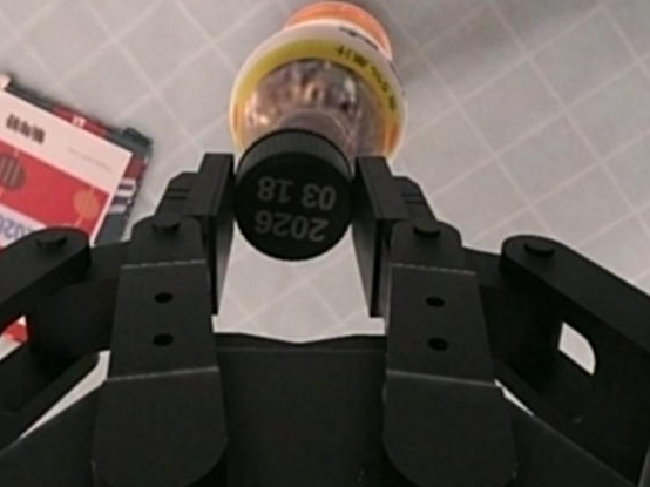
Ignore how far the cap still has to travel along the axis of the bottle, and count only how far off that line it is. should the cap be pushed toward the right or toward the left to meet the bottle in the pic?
toward the right

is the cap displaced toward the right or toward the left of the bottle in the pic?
toward the left

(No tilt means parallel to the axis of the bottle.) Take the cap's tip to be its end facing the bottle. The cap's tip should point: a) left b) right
b

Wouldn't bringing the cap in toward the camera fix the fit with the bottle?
No

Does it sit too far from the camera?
No.

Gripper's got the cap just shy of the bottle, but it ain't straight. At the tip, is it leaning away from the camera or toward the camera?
Toward
